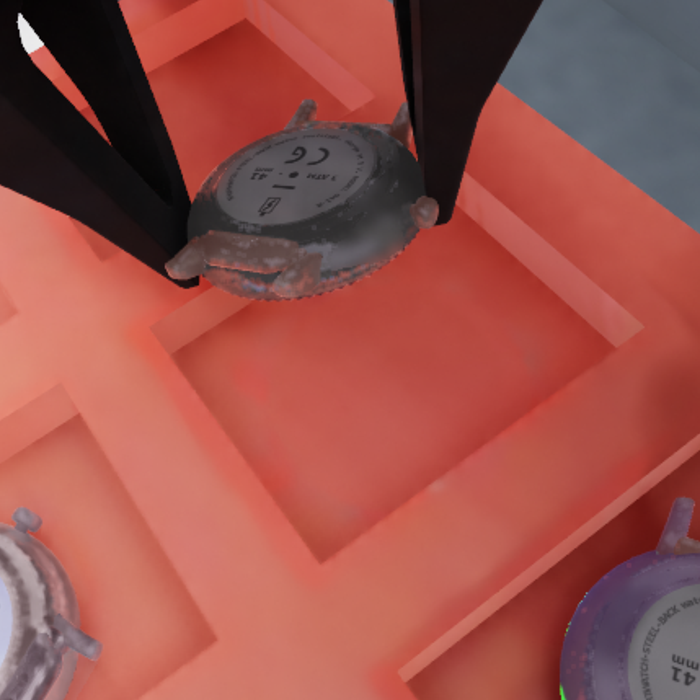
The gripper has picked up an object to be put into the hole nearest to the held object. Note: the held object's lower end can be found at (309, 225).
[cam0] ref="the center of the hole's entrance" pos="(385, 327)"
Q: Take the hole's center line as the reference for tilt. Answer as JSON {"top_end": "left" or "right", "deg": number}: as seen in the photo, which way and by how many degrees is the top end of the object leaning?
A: {"top_end": "left", "deg": 7}
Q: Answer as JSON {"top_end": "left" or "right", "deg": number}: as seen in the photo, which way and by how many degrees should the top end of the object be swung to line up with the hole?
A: {"top_end": "right", "deg": 7}
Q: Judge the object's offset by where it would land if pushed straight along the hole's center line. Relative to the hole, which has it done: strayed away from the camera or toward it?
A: away
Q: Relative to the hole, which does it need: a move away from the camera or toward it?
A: toward
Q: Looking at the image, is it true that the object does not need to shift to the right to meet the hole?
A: No
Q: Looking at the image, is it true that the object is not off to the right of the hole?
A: Yes
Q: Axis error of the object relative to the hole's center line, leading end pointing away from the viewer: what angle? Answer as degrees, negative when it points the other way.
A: -15
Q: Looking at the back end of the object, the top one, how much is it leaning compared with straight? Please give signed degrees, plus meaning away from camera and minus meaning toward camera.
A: +15°
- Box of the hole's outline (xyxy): [144, 145, 648, 567]
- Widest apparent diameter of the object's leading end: 242 px
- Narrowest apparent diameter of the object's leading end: 139 px
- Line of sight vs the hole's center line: 33°
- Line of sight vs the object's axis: 55°
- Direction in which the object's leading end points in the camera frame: [0.26, 0.71, 0.66]
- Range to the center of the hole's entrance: 15.6 cm
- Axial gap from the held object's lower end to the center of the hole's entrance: 10 mm
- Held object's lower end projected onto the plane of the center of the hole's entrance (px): (315, 260)
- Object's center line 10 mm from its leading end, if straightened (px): (303, 187)
